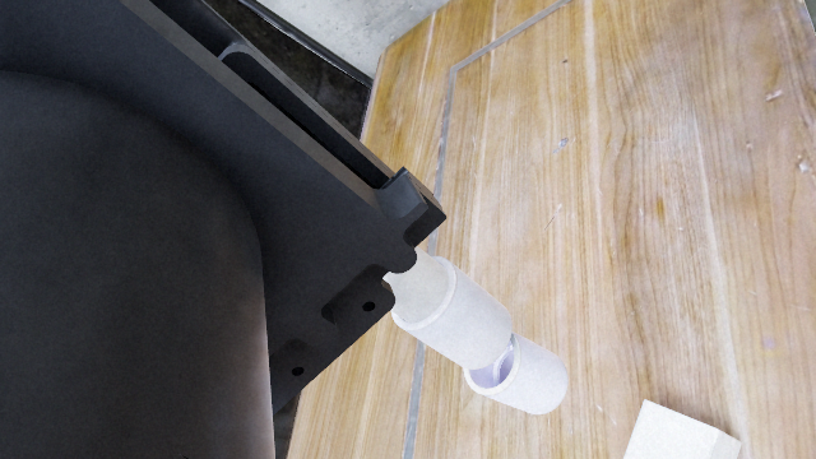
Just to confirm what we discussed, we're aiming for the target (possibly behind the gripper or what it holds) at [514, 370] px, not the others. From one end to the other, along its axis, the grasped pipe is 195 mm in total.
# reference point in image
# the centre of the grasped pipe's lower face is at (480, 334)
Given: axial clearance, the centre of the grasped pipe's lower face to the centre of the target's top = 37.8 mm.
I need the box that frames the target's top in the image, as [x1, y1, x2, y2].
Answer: [492, 344, 538, 397]
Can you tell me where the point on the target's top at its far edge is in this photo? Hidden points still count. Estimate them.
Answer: (495, 360)
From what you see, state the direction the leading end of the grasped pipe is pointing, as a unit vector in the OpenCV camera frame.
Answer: [0.64, 0.52, 0.57]
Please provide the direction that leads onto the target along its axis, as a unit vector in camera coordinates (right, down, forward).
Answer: [0.70, 0.42, 0.57]
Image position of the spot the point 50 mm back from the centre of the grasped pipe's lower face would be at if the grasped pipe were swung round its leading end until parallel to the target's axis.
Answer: (402, 296)
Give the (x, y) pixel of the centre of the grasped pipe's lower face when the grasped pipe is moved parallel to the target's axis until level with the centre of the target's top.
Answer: (528, 357)
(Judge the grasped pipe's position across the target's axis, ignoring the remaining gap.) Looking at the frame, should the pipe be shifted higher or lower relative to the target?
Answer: Lower
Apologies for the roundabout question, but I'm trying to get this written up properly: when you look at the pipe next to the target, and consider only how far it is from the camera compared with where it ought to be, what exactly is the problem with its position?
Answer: It's too close to the camera
